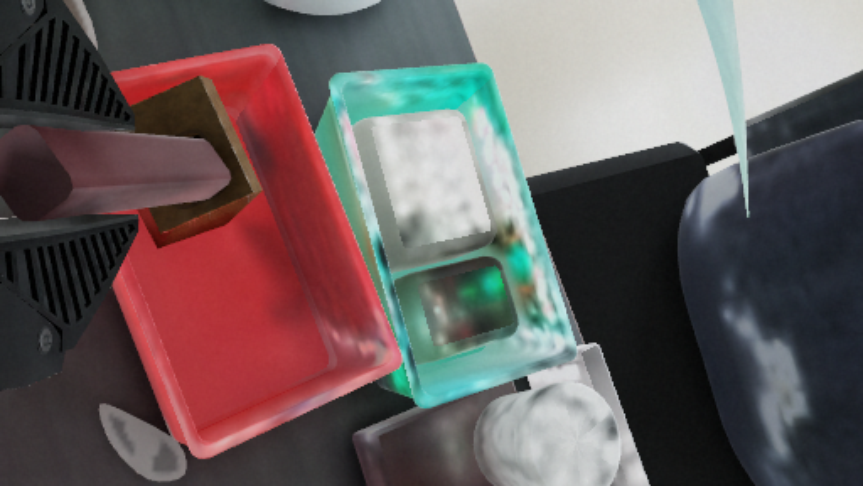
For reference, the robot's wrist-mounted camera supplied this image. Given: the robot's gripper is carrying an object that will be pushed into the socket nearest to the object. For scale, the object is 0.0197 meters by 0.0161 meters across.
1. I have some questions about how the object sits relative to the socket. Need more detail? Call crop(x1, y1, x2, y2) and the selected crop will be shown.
crop(80, 100, 290, 310)
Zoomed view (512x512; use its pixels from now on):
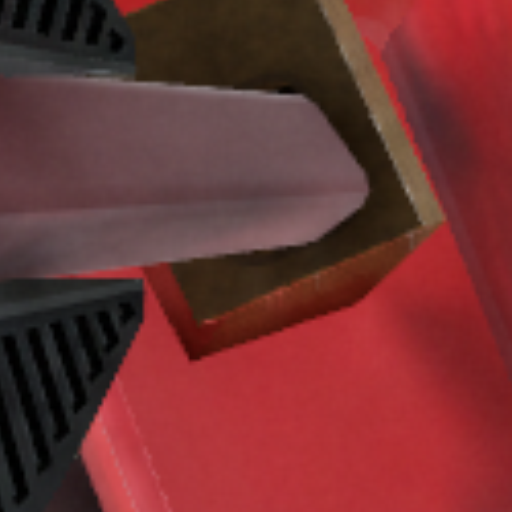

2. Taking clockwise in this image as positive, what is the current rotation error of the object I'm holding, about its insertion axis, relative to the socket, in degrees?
-12°

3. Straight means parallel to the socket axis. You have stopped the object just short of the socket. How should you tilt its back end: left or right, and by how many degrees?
Right, 6°

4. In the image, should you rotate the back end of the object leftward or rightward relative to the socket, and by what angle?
Rightward, 6°

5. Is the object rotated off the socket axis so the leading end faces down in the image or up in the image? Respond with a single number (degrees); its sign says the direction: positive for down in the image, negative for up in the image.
1

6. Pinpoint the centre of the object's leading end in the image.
(299, 170)

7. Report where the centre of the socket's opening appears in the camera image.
(265, 169)

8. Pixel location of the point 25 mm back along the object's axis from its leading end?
(234, 172)

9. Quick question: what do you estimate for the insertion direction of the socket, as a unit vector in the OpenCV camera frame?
[-0.04, -0.11, 0.99]

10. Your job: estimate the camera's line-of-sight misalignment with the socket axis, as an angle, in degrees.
15

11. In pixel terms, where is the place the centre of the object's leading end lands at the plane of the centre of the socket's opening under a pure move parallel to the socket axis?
(303, 170)
